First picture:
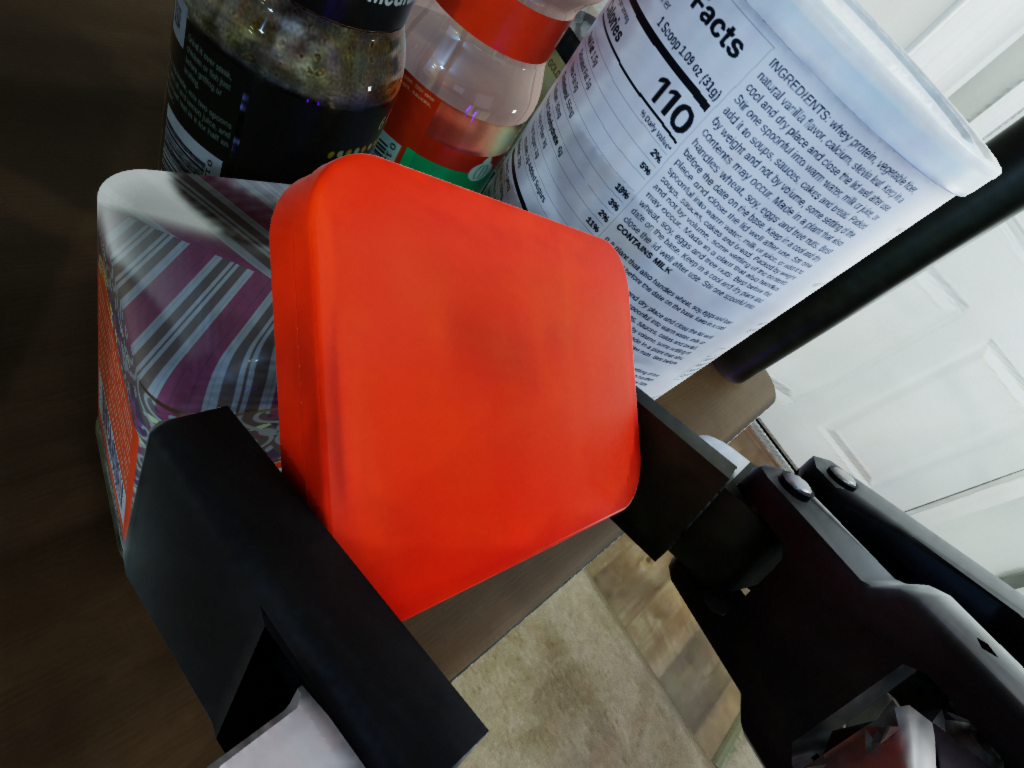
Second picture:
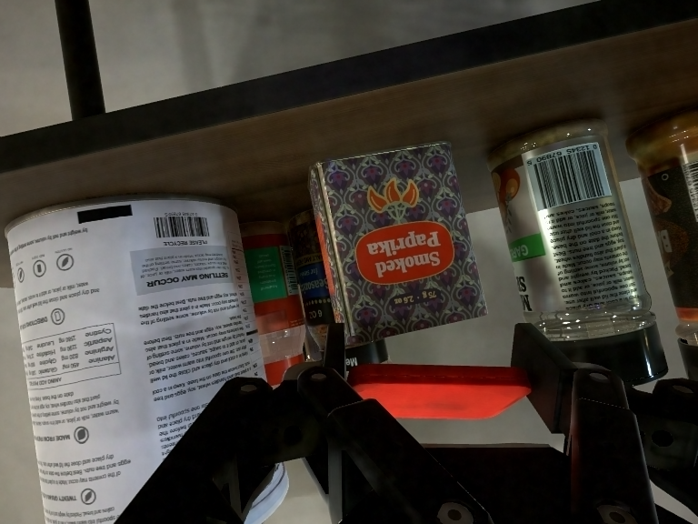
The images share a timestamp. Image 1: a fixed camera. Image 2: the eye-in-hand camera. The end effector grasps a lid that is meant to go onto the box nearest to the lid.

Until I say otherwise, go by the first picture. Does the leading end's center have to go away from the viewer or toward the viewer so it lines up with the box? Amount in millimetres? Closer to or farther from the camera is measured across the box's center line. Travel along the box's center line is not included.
Away, 18 mm
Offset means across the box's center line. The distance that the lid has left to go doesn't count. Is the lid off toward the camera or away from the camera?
toward the camera
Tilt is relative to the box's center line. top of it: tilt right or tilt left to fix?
left
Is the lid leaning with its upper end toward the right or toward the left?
Its upper end is leaning toward the right.
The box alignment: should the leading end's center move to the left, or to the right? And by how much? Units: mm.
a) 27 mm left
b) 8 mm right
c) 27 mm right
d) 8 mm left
a
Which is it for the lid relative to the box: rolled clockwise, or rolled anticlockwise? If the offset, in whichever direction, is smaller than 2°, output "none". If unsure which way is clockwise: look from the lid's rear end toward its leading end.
Clockwise
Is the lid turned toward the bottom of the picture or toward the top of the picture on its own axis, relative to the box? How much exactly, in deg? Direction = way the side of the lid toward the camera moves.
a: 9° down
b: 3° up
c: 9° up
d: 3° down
b
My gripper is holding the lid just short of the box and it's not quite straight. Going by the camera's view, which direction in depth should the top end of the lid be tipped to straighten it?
Away from the camera
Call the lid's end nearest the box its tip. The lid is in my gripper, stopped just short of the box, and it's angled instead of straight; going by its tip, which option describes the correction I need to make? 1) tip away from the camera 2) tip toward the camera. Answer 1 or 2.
2
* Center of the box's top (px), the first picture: (337, 282)
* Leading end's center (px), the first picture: (491, 382)
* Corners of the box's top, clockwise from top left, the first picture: (83, 167), (440, 197), (526, 368), (155, 434)
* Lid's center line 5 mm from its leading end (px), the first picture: (521, 380)
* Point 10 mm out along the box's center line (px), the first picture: (356, 243)
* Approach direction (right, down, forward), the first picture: [-0.52, 0.49, 0.70]
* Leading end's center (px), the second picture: (428, 385)
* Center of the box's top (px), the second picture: (409, 326)
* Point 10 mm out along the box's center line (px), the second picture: (413, 348)
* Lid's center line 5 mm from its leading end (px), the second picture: (429, 398)
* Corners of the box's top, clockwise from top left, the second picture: (338, 337), (457, 312), (494, 313), (346, 345)
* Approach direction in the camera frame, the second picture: [-0.20, -0.98, 0.08]
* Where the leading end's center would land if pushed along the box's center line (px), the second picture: (417, 333)
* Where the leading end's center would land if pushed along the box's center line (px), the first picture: (431, 443)
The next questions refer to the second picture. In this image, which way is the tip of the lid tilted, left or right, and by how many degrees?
Right, 6 degrees
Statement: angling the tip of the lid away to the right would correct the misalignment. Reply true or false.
false
